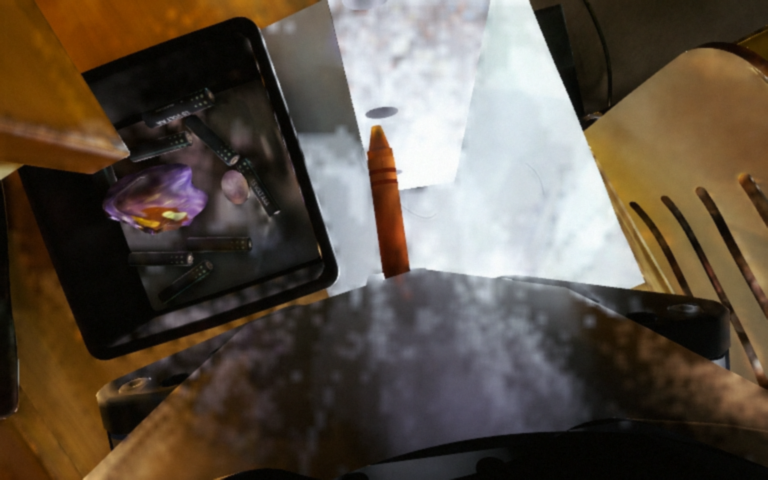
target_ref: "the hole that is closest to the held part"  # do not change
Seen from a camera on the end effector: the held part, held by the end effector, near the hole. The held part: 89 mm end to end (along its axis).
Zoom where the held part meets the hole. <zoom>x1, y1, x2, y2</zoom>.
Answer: <zoom>290, 80, 450, 240</zoom>
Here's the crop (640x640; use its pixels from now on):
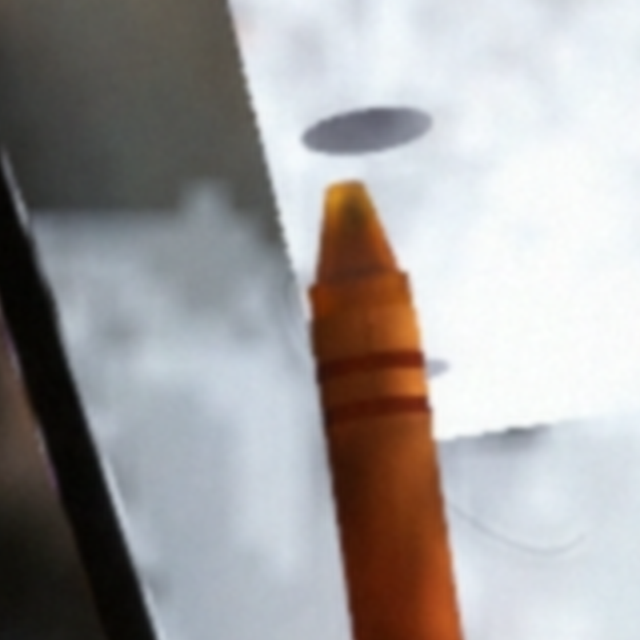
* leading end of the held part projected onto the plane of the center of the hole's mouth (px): (340, 156)
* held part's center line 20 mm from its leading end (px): (369, 364)
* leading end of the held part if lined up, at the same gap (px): (371, 159)
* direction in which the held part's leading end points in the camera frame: [-0.14, -0.99, 0.07]
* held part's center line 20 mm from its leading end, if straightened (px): (368, 349)
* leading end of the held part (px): (344, 183)

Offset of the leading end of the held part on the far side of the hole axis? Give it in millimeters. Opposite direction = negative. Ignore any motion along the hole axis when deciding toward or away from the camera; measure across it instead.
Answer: +4

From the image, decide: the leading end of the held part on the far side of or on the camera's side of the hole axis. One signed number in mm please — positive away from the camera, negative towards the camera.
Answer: +4

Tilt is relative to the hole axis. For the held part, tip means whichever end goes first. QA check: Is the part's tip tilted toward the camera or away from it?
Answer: The tip is tilted 14° toward the camera.

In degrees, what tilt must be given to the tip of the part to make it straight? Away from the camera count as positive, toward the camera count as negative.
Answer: +14°

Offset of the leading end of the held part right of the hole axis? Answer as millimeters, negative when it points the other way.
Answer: -3
